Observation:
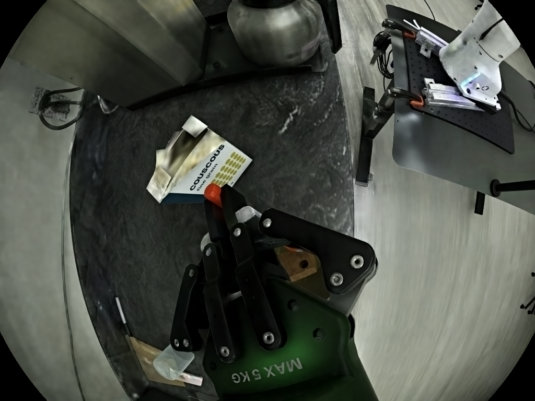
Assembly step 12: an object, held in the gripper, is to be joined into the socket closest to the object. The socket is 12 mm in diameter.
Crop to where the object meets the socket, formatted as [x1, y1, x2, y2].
[270, 220, 370, 320]
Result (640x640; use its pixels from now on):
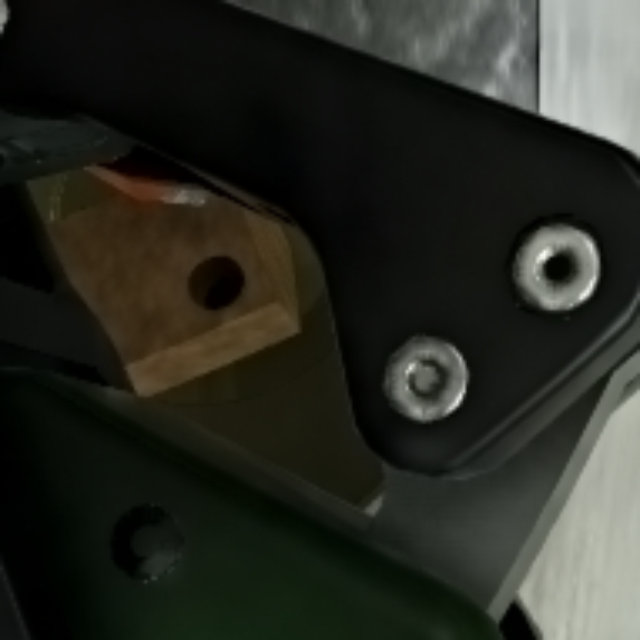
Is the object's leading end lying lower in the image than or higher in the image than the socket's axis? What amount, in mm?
4.3 mm higher
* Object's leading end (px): (207, 203)
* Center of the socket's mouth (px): (215, 282)
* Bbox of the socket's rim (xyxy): [188, 255, 244, 309]
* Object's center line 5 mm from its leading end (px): (195, 195)
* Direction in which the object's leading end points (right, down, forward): [0.55, 0.46, 0.69]
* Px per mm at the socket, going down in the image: 4.4
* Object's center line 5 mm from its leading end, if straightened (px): (199, 192)
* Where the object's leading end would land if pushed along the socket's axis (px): (246, 256)
